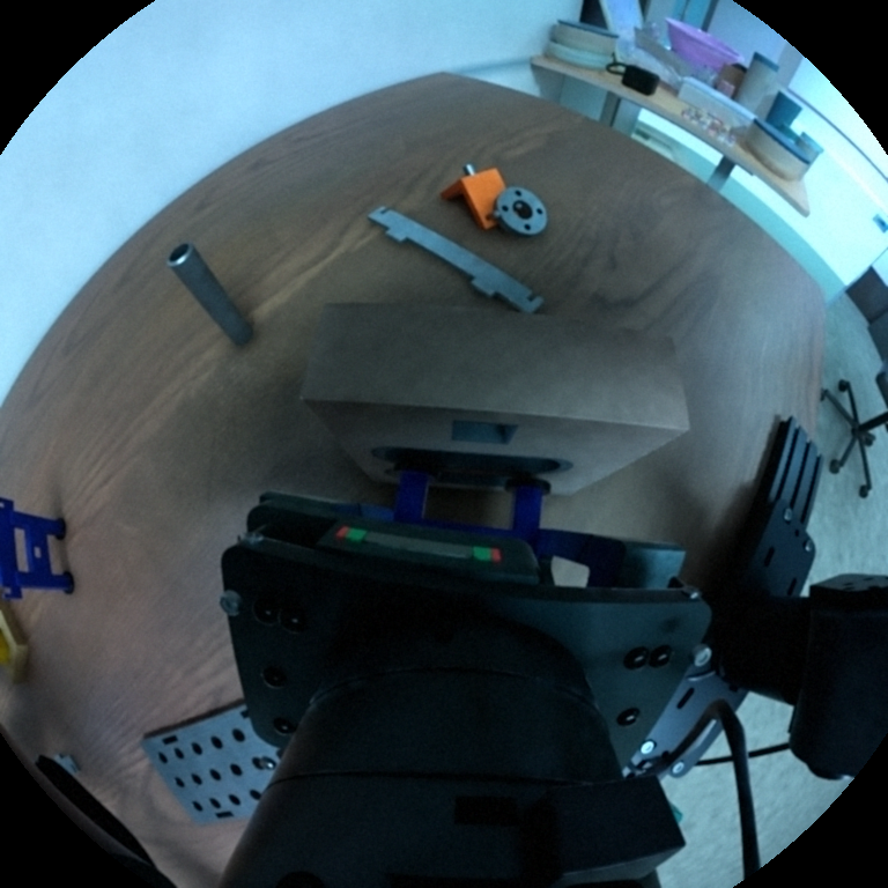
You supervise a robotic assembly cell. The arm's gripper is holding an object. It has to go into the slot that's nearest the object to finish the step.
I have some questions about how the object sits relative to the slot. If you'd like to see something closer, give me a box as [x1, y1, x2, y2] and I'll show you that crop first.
[270, 360, 600, 690]
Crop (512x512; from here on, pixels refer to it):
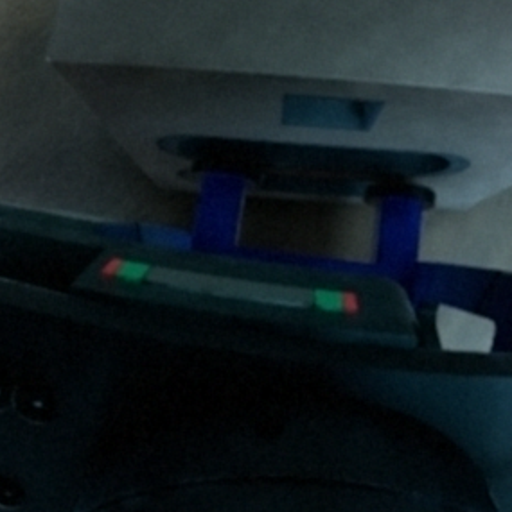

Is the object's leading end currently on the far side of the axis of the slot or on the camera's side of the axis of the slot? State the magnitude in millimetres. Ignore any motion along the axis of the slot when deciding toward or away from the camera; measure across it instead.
Far side, 12.3 mm

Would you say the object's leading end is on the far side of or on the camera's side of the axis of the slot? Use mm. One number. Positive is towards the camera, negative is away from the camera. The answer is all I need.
-12.3

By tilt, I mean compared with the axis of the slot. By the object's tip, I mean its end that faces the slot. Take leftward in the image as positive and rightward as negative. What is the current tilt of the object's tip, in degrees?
-4°
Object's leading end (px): (314, 180)
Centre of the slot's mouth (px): (315, 158)
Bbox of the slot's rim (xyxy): [177, 137, 449, 174]
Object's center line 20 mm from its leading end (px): (305, 247)
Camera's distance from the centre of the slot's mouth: 15.7 cm
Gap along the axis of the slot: 3.7 mm
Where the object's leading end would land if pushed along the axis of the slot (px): (314, 168)
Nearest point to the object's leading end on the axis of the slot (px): (314, 170)
